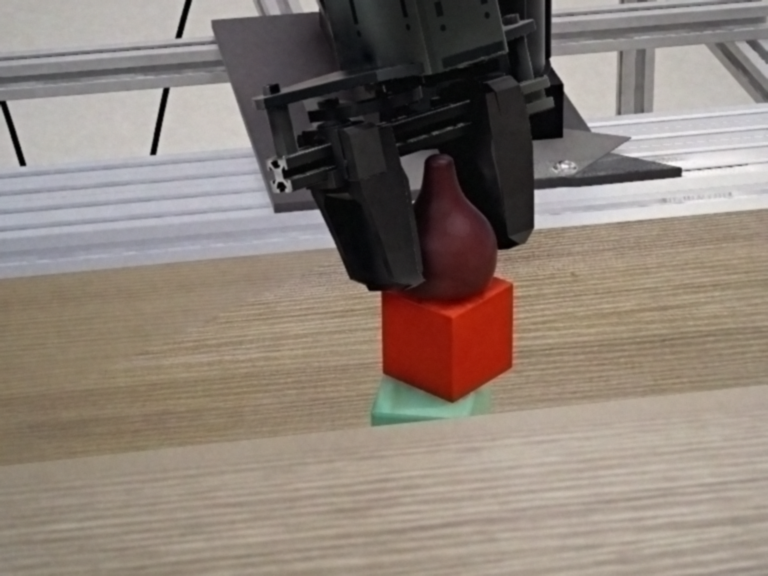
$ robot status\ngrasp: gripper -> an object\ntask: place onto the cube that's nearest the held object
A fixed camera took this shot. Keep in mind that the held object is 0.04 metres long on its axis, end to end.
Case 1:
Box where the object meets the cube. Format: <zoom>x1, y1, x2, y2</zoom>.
<zoom>250, 100, 520, 370</zoom>
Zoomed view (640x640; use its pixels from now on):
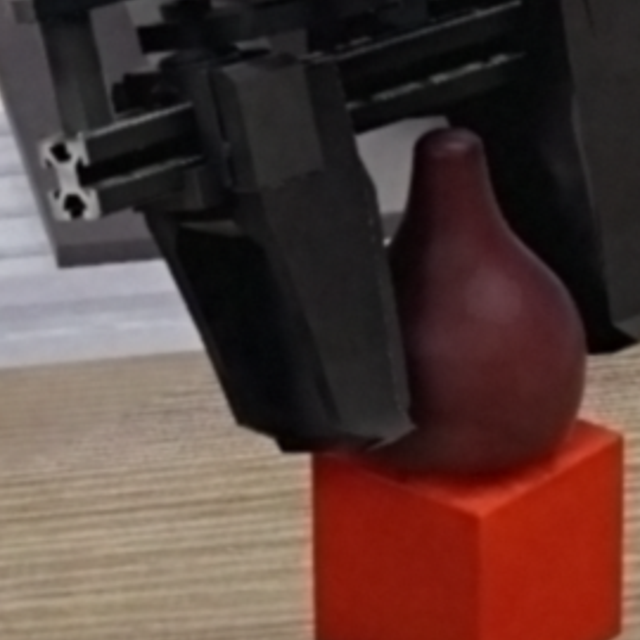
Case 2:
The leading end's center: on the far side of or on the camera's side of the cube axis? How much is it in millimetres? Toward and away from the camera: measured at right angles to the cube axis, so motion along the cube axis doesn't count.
0.3 mm to the camera's side
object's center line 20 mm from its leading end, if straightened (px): [459, 285]
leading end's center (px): [460, 430]
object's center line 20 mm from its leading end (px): [454, 281]
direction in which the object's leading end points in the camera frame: [0.05, 0.92, 0.38]
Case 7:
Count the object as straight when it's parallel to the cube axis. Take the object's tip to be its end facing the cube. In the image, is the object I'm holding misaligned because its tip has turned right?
Yes
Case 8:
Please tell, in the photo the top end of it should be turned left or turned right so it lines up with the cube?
right
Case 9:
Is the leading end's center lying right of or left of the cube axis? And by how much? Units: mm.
0.6 mm left
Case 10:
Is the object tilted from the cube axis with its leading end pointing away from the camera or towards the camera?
towards
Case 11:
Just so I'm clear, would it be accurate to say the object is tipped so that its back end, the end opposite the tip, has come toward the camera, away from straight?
No
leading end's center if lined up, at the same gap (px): [465, 429]
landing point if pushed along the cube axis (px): [460, 441]
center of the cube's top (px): [465, 440]
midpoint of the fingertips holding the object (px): [464, 407]
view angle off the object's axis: 67.5 degrees
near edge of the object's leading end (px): [460, 475]
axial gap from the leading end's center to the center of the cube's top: 1.6 mm
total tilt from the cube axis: 4.1 degrees
